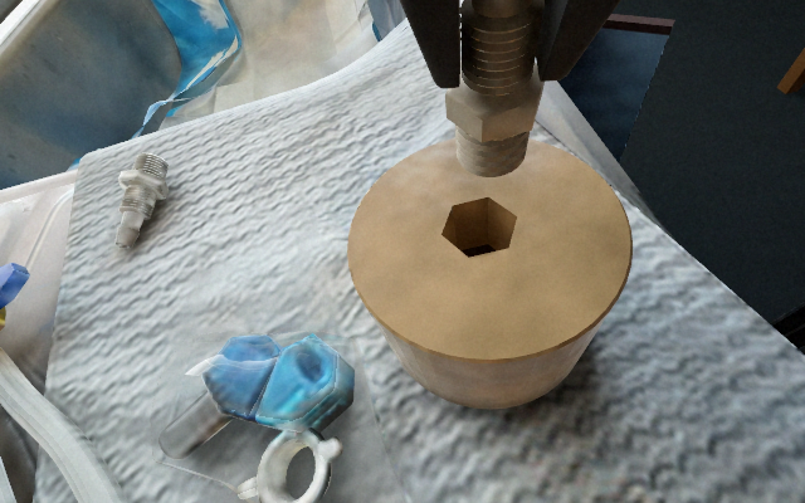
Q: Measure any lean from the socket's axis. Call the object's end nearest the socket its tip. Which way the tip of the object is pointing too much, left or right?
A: It points too much to the left.
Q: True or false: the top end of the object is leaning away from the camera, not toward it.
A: False
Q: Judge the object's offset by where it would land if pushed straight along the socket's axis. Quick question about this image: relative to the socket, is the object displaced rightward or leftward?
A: It's displaced rightward.
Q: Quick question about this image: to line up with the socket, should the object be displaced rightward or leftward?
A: It should be displaced leftward.
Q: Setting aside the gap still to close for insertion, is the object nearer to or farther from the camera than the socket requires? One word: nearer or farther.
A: farther
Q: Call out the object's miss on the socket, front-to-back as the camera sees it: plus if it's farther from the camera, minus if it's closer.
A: +5.5 mm
